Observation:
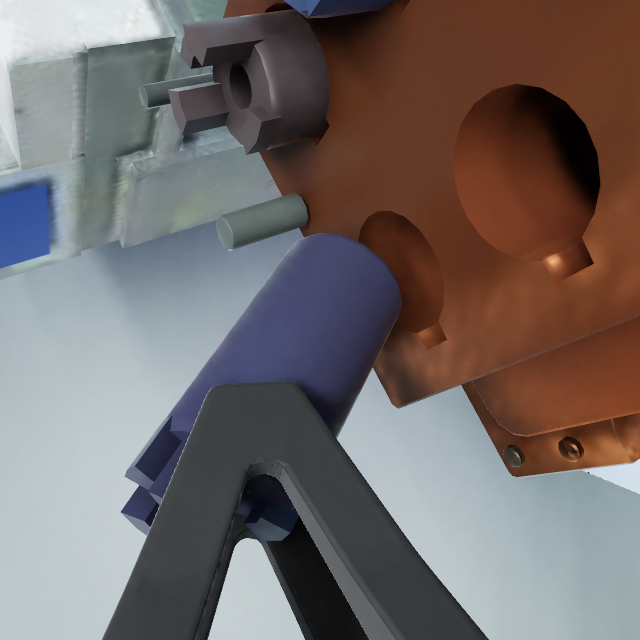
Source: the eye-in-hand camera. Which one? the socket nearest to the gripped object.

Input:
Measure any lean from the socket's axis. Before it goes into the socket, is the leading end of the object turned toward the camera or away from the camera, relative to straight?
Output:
away

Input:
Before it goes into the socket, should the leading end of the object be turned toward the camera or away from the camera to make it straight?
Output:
toward

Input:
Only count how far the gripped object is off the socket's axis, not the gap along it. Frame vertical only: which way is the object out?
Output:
Toward the top

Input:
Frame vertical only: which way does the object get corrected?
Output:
Toward the bottom

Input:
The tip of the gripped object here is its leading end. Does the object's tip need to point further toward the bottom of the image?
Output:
Yes

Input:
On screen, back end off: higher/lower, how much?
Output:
Lower, 27°

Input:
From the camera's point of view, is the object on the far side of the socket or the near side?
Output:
The far side

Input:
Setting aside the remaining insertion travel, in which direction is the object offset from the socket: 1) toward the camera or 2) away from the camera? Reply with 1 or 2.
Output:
2
